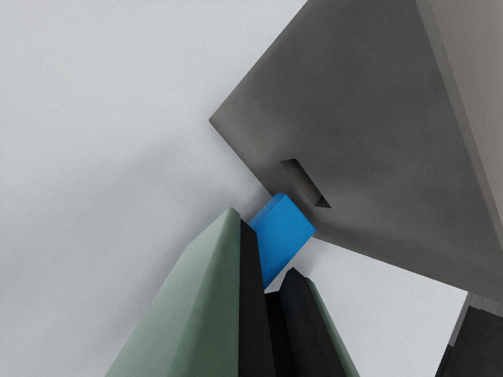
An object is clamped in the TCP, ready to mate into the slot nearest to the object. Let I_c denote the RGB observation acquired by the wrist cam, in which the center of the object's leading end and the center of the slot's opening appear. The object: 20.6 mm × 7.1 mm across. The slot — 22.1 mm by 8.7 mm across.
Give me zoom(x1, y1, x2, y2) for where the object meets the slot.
zoom(200, 110, 370, 280)
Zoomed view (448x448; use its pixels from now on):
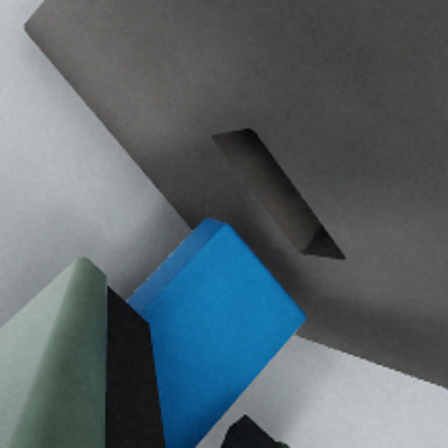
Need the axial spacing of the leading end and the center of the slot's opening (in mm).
3.5 mm
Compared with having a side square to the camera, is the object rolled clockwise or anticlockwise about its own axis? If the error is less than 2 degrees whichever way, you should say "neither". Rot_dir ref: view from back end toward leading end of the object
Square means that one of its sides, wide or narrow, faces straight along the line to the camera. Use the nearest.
clockwise
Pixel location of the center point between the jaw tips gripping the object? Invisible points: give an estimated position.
(140, 428)
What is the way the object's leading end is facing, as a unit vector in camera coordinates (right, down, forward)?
[0.69, -0.70, 0.17]
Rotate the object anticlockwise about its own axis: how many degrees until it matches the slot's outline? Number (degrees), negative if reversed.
-2
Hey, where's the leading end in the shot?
(257, 266)
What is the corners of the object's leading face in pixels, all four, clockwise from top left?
(205, 215), (229, 221), (310, 317), (282, 304)
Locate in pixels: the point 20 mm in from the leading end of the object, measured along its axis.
(166, 366)
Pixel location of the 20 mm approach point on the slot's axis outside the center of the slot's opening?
(180, 318)
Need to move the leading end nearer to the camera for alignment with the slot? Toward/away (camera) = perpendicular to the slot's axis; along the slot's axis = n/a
yes
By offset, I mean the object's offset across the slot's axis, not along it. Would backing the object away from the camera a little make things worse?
Yes
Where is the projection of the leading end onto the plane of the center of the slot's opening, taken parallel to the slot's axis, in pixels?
(271, 249)
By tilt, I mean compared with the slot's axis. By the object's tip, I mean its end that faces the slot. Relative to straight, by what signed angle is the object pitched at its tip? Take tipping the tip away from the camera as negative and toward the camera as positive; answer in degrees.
+7°
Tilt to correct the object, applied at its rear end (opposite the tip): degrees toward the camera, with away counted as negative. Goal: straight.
7°
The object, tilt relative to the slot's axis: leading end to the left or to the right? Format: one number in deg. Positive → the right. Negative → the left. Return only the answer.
4
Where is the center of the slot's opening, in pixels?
(278, 197)
